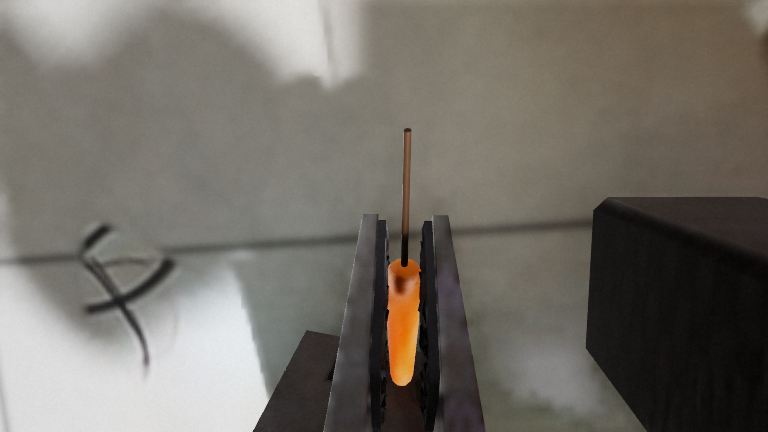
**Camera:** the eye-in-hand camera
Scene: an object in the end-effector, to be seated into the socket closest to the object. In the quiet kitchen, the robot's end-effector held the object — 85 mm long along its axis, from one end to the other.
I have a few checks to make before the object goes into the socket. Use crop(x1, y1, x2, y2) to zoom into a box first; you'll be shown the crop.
crop(320, 250, 500, 430)
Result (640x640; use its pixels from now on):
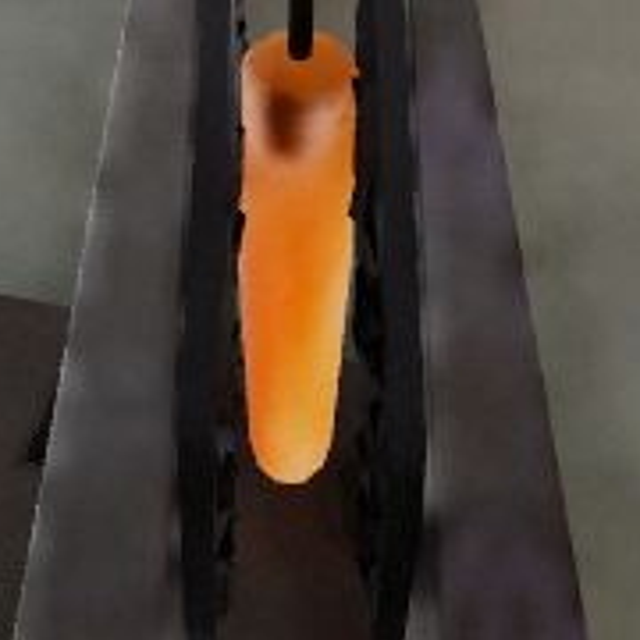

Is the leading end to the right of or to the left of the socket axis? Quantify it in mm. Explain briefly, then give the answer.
Leading end at (289, 460), socket at (398, 499)
Gap along the axis ≈ 2.5 mm
Pushed straight in, it lands at (291, 477)
Its miss has a component of 105.6 px to the left
Scale that way ≈ 11.41 px/mm
Offset = 105.6 / 11.41 = 9.3 mm
So: 9.3 mm left

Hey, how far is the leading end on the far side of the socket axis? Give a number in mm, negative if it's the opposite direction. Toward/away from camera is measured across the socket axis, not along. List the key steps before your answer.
Leading end at (289, 460), socket at (398, 499)
Gap along the axis ≈ 2.5 mm
Pushed straight in, it lands at (291, 477)
Its miss has a component of 26.9 px further from the camera
Scale that way ≈ 9.8 px/mm
Offset = 26.9 / 9.8 = 2.7 mm
So: +2.7

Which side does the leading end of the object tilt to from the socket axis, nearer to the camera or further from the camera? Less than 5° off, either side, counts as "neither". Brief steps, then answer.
If it were straight, the object would be seen about 36° from end-on
It's seen about 38° from end-on
Its tail end leans 38 - 36 = 2° further from the camera, so its leading end points nearer to the camera
So: neither

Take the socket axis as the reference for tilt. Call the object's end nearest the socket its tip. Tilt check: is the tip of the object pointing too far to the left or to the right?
left

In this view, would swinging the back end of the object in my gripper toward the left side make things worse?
No

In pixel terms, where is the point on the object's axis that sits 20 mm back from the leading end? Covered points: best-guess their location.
(293, 301)

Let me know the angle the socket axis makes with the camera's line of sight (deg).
35

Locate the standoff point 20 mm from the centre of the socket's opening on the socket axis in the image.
(393, 349)

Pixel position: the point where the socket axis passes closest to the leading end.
(398, 481)

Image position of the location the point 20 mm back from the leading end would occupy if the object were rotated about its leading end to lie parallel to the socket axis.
(275, 308)
